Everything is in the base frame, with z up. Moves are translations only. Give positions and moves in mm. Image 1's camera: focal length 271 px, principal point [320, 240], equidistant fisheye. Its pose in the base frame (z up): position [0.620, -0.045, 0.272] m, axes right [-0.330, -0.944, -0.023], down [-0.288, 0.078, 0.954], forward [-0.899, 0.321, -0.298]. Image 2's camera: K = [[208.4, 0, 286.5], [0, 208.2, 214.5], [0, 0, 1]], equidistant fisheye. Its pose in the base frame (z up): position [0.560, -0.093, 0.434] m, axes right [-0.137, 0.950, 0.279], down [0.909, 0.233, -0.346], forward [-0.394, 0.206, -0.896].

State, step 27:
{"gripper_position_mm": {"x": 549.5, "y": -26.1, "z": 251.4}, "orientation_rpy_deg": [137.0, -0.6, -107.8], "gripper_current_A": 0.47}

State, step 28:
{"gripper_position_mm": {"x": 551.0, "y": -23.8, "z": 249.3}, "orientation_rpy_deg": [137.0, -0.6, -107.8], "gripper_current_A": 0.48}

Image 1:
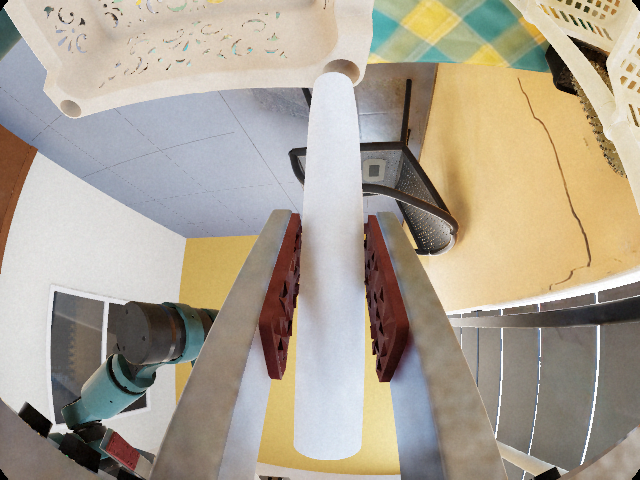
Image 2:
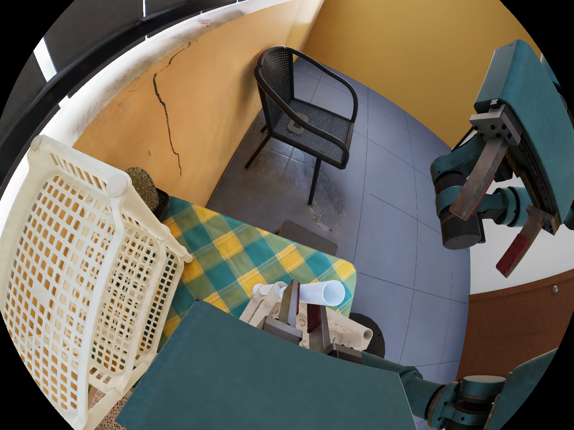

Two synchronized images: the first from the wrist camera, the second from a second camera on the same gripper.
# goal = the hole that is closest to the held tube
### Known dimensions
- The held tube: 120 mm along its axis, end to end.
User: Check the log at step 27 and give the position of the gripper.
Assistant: {"x": 549.5, "y": -26.1, "z": 251.4}
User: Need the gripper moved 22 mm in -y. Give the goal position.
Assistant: {"x": 551.0, "y": -45.8, "z": 249.3}
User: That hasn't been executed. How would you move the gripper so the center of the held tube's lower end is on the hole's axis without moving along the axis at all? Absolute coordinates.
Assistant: {"x": 546.3, "y": -25.9, "z": 249.3}
